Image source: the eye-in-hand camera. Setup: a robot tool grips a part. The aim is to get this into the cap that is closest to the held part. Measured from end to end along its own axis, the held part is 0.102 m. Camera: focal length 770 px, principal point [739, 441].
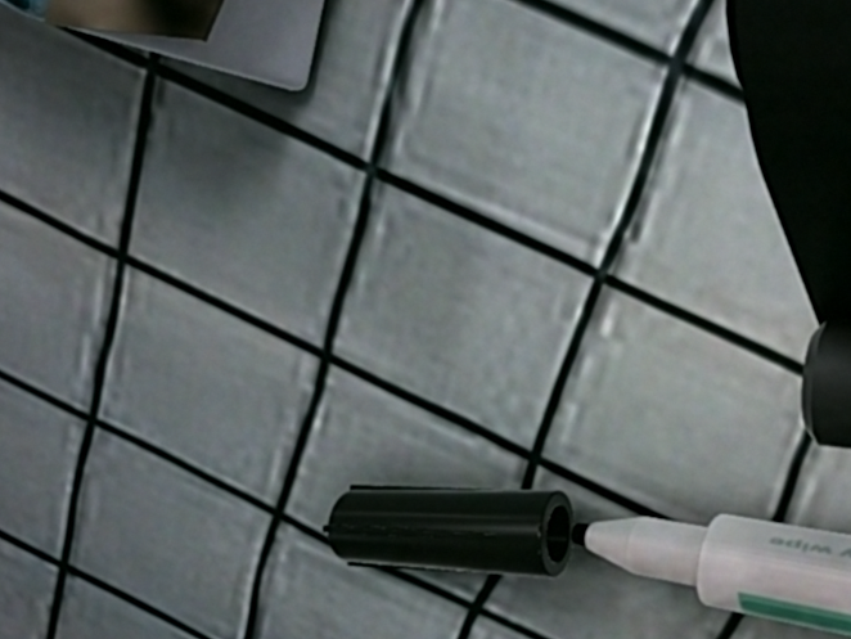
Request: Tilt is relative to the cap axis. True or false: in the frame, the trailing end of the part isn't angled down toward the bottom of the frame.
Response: False
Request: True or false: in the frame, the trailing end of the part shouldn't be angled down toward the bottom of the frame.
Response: True
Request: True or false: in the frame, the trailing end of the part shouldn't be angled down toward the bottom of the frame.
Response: True
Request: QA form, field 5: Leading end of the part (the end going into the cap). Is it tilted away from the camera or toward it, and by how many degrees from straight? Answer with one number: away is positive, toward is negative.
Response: 11°
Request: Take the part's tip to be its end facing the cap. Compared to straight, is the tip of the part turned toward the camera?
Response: No
